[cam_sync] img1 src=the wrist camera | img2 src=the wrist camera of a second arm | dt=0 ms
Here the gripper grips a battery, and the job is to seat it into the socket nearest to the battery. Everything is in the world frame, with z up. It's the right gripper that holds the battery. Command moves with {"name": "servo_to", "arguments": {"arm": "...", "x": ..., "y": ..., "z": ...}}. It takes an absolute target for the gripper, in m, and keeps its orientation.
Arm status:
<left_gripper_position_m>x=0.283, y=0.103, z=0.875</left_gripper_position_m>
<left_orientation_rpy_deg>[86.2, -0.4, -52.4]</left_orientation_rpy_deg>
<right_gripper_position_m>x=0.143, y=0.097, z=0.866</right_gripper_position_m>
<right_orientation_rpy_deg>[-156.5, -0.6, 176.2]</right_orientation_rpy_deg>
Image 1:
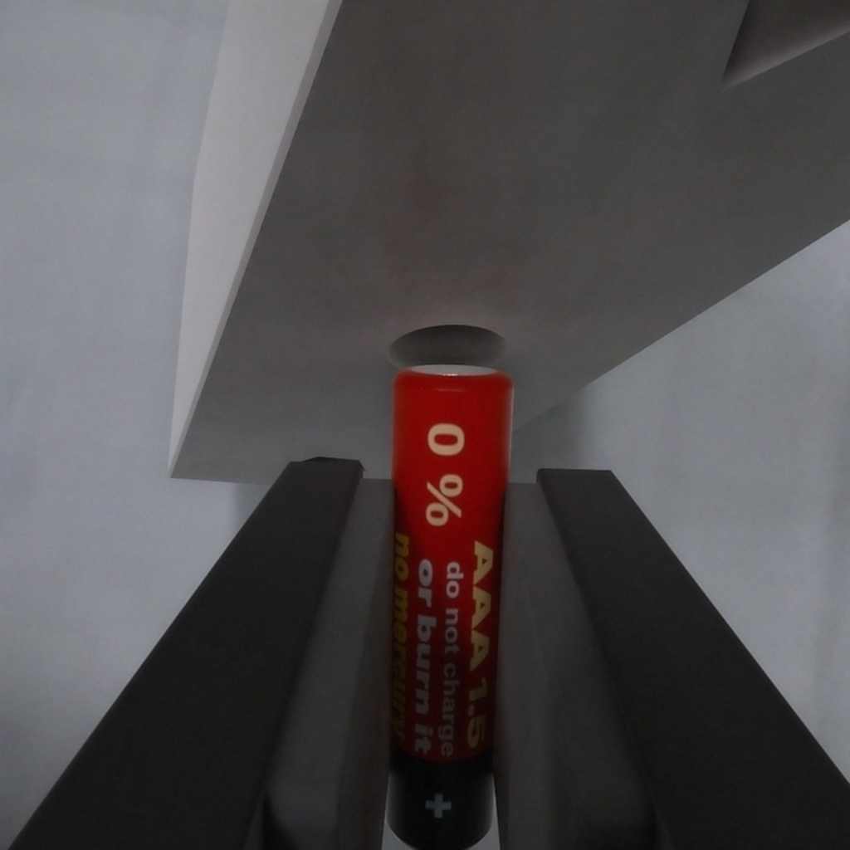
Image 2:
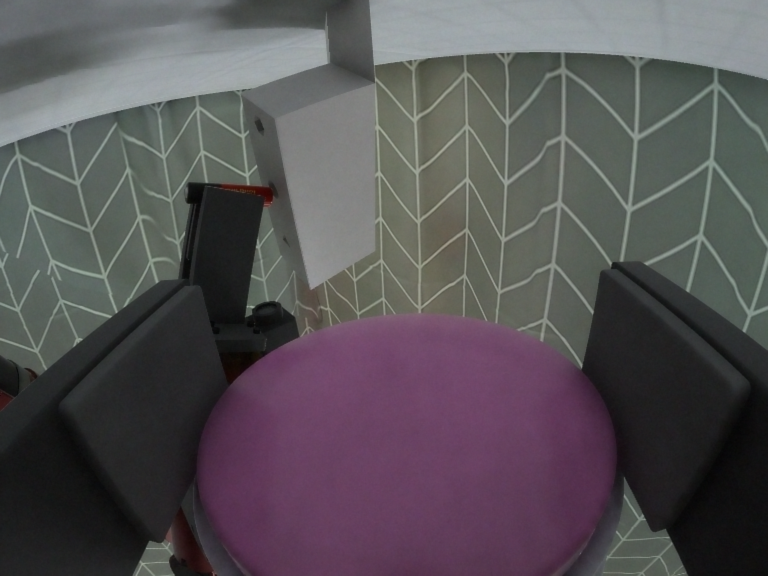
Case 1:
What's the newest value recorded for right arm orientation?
[-156.5, -0.6, 176.2]
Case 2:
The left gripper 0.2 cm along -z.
{"name": "servo_to", "arguments": {"arm": "left", "x": 0.283, "y": 0.103, "z": 0.873}}
